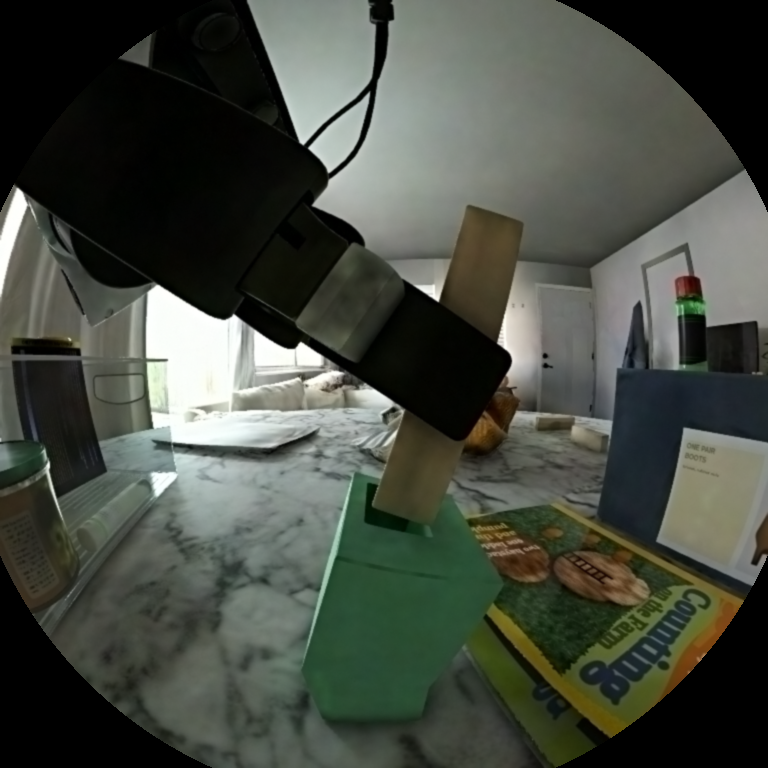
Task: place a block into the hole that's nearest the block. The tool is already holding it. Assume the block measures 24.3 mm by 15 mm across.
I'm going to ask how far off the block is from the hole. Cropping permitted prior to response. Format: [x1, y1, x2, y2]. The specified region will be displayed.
[170, 150, 610, 590]
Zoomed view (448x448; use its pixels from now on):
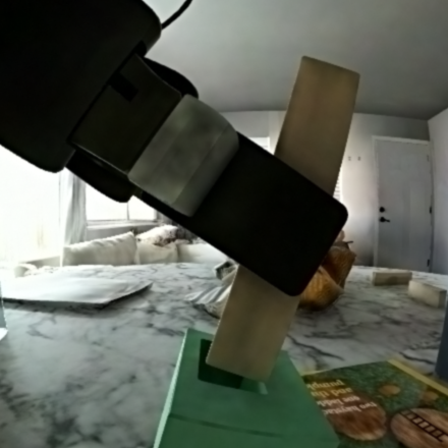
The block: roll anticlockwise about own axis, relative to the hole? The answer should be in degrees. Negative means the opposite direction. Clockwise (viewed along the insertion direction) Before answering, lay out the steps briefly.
Across its leading end, its midline runs from (212, 346) to (266, 363)
Matched to the hole, that would run from (212, 348) to (265, 361)
So it's rolled about 10° clockwise
Final answer: -10
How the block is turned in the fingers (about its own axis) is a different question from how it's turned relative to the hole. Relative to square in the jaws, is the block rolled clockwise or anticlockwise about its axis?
Clockwise
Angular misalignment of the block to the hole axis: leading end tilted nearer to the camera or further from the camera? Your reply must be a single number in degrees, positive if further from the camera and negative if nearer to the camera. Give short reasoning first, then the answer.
Leading end at (239, 355)
50 mm back along its center line: (300, 173)
If it were straight, that would be at (295, 172)
The difference has a component of 0.5 px nearer to the camera
At about 1.0 px/mm, that's 0.5 / 1.0 = 0.5 mm
Its tail end leans asin(0.5 / 50) = 1° that way, so its leading end points further from the camera
Final answer: +1
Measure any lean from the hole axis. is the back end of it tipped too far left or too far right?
right
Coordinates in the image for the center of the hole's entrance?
(229, 363)
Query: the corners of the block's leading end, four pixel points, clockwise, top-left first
(219, 332), (265, 347), (266, 384), (204, 364)
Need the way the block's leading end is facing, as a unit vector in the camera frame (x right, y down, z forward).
[-0.31, 0.95, 0.04]
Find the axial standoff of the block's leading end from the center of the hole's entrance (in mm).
2.8
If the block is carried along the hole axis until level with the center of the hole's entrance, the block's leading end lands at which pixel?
(236, 364)
